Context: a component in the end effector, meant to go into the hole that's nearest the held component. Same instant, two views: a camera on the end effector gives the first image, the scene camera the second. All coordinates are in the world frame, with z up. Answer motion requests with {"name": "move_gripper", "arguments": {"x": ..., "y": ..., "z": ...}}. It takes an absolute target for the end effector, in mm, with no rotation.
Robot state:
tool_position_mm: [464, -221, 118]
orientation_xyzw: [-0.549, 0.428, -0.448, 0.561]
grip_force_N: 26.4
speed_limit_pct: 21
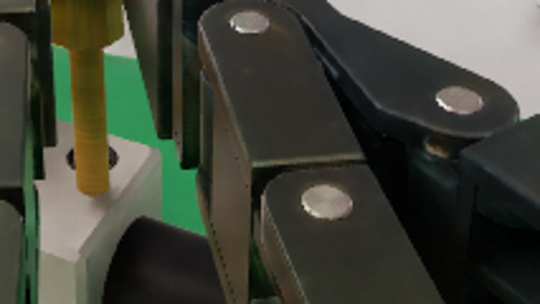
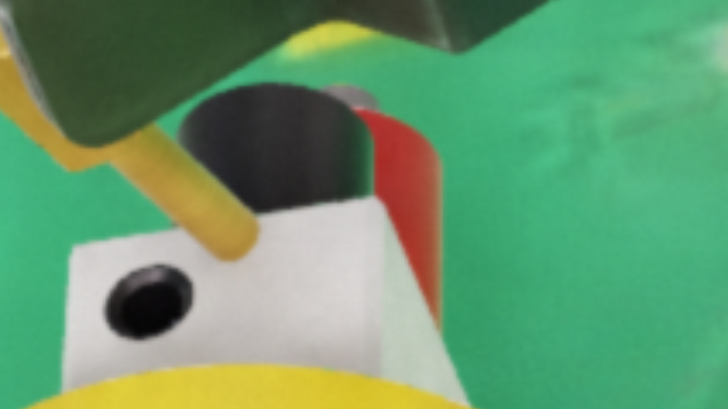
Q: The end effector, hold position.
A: {"name": "move_gripper", "arguments": {"x": 464, "y": -221, "z": 118}}

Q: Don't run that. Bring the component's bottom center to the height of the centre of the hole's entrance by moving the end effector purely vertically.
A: {"name": "move_gripper", "arguments": {"x": 464, "y": -221, "z": 117}}
